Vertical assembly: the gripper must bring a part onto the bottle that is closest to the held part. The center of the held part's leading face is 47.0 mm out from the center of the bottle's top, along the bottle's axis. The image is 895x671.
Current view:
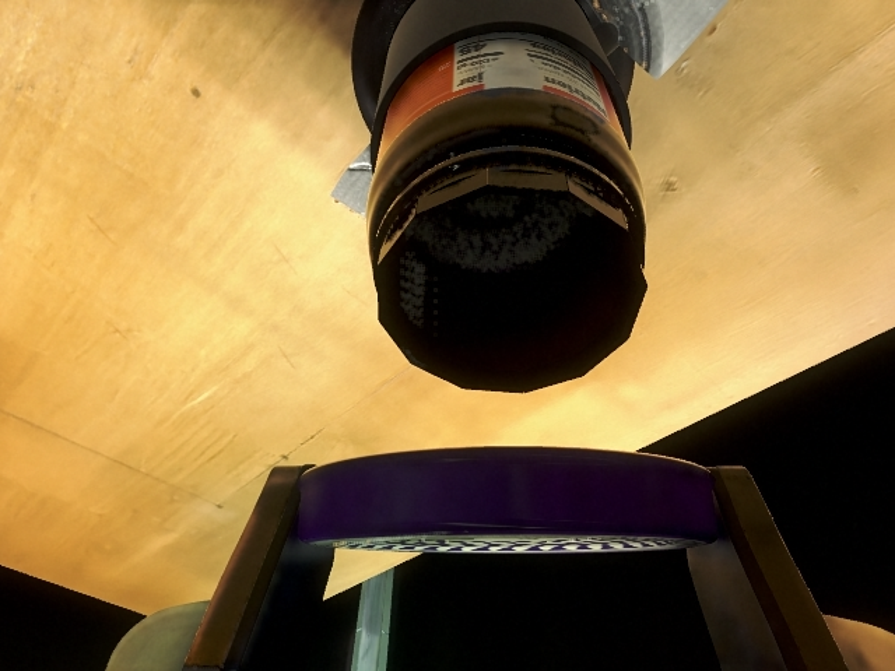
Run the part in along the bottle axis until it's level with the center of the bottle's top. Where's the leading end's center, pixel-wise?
(495, 305)
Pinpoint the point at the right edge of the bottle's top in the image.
(646, 298)
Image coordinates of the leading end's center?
(501, 485)
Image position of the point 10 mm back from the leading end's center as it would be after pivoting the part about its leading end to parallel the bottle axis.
(502, 540)
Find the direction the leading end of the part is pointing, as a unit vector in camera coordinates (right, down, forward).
[0.01, -0.93, 0.37]
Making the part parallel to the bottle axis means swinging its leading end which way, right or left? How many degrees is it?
left, 1°
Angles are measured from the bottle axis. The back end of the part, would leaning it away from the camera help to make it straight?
No
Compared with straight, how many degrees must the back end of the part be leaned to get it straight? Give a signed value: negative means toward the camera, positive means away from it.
-25°
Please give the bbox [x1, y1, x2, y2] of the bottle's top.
[376, 186, 646, 392]
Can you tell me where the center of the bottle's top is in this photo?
(508, 304)
